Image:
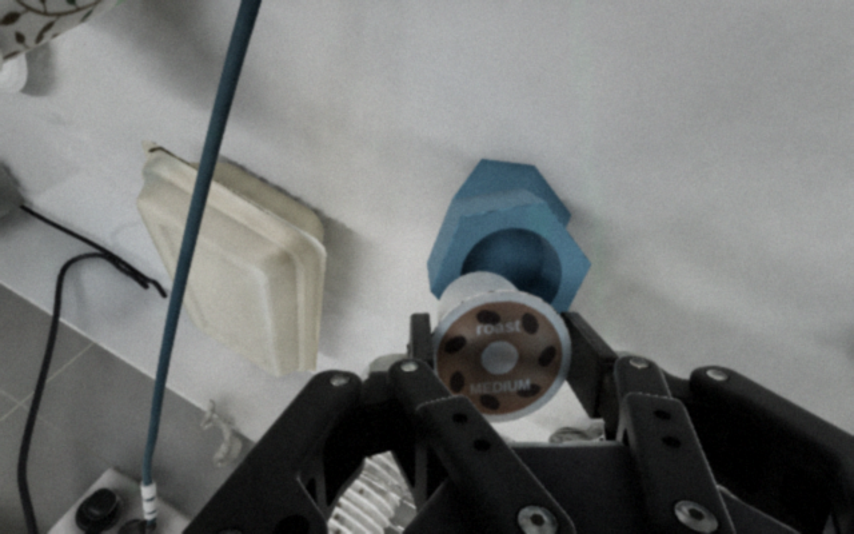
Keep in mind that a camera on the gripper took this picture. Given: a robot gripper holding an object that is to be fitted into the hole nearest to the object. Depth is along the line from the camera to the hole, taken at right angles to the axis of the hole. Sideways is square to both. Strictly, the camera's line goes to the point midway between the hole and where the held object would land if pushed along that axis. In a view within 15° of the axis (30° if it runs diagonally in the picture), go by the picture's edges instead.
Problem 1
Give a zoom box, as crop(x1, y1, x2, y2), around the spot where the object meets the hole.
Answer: crop(330, 180, 580, 430)
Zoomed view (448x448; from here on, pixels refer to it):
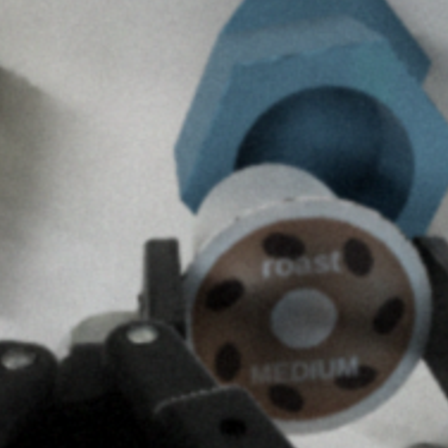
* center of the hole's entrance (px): (324, 175)
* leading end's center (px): (266, 233)
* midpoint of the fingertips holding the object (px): (286, 274)
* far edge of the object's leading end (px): (297, 293)
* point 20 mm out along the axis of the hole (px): (344, 206)
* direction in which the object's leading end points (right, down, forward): [-0.05, -0.30, 0.95]
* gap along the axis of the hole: 3 mm
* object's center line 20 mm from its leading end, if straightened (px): (280, 270)
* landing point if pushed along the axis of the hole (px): (265, 229)
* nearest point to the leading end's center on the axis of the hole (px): (326, 179)

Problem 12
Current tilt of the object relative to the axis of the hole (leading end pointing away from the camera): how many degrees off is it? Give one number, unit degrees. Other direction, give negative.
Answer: 0

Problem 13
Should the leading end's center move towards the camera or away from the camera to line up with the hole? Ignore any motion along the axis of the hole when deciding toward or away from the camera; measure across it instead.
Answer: towards

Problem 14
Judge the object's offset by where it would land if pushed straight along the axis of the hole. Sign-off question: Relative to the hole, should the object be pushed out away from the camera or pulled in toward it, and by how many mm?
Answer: In toward the camera, 6 mm
